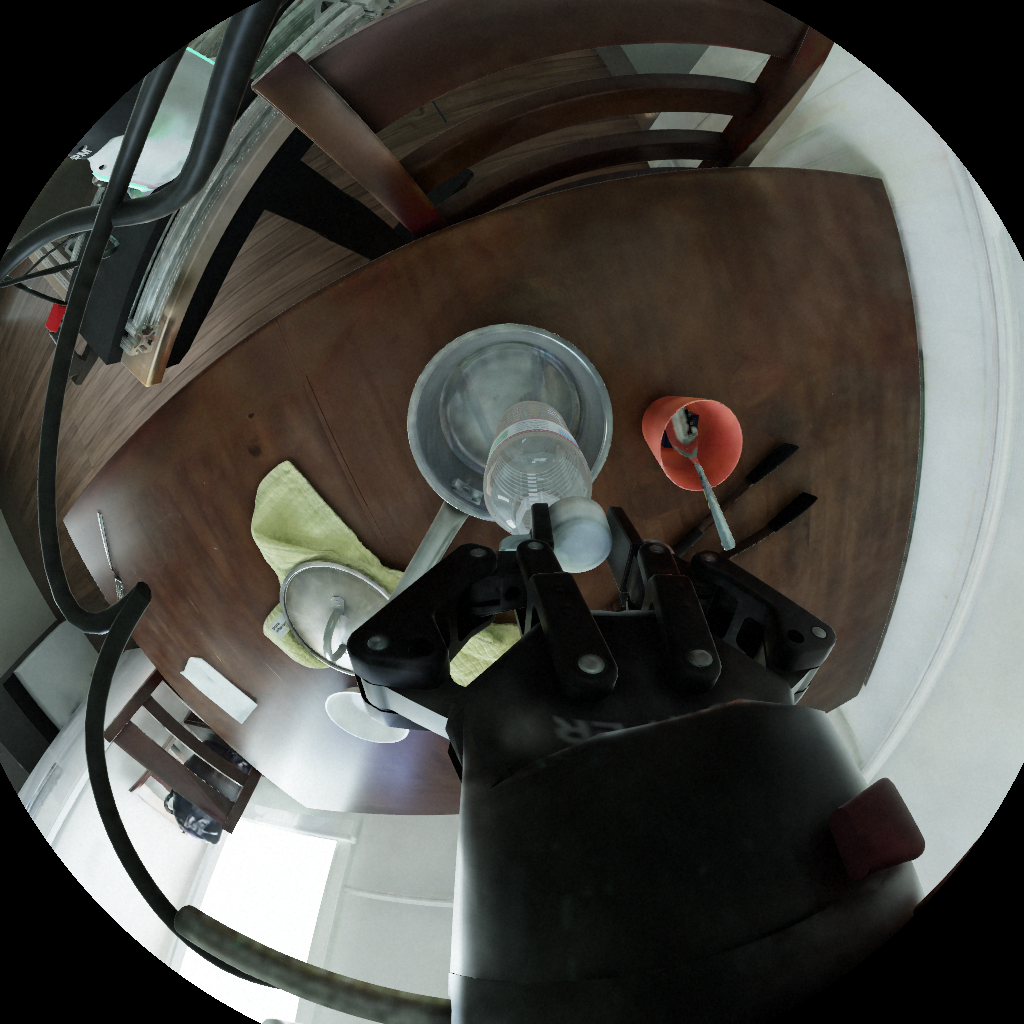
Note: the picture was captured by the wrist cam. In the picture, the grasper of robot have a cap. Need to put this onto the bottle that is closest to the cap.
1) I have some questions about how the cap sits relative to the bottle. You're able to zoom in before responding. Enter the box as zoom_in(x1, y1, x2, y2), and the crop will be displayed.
zoom_in(500, 440, 700, 640)
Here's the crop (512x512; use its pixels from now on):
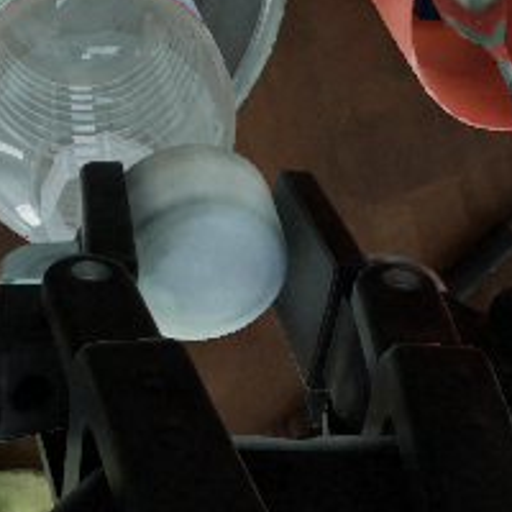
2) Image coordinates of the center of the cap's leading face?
(188, 217)
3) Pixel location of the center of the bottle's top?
(108, 219)
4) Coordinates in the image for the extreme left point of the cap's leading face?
(104, 233)
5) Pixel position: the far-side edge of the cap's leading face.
(199, 284)
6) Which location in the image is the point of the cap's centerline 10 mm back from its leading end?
(196, 250)
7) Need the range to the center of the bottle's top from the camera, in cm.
18.6 cm
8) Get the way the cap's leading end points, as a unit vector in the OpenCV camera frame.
[0.00, -0.52, 0.85]
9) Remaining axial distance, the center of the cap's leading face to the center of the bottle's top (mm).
9 mm
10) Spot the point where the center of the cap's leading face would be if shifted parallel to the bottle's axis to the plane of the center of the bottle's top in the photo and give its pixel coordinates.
(182, 194)
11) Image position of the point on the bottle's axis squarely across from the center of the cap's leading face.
(110, 243)
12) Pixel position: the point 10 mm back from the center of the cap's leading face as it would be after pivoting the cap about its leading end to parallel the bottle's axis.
(195, 244)
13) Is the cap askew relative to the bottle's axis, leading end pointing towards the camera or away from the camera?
Towards
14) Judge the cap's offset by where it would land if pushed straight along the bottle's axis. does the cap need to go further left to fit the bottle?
yes
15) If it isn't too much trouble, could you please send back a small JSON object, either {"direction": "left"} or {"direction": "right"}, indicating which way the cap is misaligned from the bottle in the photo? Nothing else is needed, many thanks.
{"direction": "right"}
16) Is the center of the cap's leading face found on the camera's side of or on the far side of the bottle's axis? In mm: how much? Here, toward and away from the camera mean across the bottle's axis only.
2 mm to the camera's side
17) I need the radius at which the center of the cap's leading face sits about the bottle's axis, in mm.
14
